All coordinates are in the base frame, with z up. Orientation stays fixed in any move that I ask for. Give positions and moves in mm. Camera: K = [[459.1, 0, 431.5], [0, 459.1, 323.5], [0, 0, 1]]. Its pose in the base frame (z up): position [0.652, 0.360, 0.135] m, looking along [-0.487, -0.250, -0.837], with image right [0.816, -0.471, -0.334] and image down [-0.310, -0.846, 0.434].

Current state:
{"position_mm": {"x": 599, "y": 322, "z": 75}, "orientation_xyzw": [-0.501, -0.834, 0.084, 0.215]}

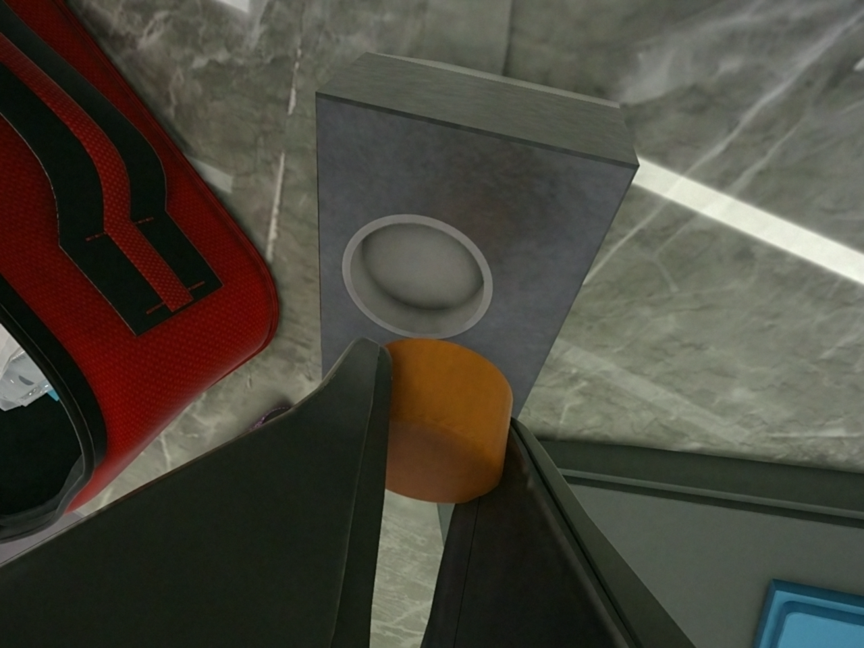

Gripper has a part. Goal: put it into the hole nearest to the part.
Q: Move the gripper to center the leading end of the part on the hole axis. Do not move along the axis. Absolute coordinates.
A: {"x": 593, "y": 330, "z": 77}

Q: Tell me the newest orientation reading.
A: [-0.501, -0.834, 0.084, 0.215]
